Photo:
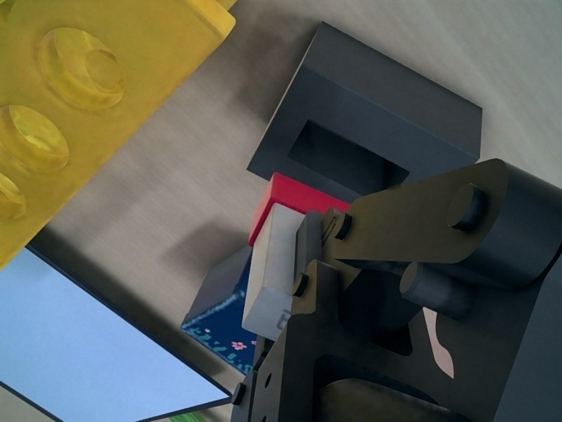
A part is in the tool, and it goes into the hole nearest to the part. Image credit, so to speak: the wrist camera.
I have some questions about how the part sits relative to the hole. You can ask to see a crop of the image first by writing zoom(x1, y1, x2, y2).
zoom(240, 20, 490, 270)
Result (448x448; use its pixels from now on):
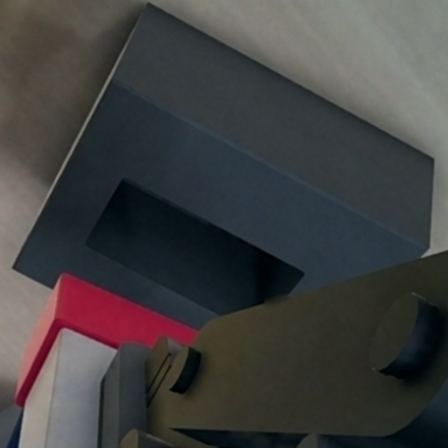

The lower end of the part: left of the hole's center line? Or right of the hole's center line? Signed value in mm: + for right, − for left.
-5

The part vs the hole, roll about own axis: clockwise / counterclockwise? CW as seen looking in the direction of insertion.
counterclockwise

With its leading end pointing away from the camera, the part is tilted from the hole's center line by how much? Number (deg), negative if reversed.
21

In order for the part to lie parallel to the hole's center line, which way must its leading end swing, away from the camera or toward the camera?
toward

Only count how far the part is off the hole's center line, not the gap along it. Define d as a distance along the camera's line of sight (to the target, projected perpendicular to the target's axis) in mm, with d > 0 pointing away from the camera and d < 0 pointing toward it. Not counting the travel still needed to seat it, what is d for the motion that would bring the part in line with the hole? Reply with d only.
-3

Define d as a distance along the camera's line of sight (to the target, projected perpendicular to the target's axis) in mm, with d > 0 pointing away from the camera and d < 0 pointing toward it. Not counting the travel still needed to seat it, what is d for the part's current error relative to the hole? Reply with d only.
3

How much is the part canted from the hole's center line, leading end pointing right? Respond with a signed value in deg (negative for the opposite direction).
-8

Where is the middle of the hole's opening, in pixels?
(192, 258)

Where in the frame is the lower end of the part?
(137, 352)

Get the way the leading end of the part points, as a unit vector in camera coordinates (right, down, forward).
[0.04, -0.41, 0.91]

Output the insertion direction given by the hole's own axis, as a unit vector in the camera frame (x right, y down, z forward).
[0.26, -0.66, 0.70]

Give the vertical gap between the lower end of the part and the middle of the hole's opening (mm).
26 mm

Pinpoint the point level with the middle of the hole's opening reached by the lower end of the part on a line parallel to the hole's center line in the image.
(166, 263)

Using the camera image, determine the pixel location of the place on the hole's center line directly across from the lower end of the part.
(165, 348)
